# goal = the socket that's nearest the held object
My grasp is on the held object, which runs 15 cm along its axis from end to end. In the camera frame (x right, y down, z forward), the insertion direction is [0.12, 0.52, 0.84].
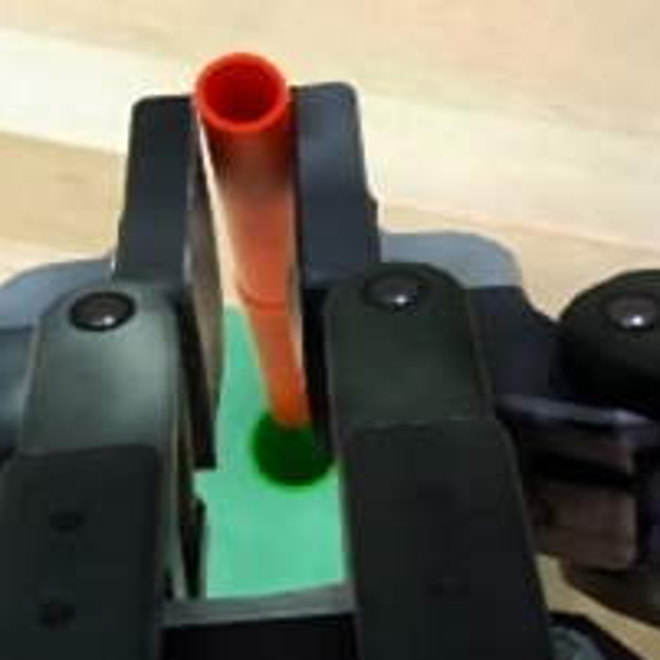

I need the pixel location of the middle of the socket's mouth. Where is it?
(296, 443)
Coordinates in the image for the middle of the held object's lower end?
(293, 398)
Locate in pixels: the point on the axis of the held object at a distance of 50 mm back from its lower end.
(281, 331)
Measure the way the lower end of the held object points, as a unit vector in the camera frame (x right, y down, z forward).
[0.05, 0.29, 0.96]
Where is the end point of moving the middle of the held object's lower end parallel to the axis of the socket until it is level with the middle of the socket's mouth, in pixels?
(294, 404)
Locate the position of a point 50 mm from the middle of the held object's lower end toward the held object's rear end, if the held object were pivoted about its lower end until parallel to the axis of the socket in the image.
(259, 250)
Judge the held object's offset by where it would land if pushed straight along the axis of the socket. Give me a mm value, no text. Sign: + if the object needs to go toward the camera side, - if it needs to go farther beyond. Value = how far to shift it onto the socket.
7
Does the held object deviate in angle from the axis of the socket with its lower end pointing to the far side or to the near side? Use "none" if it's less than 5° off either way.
far side
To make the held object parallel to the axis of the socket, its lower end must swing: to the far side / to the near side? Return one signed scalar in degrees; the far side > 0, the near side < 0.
-15.4
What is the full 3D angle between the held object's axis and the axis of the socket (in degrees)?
15.4°
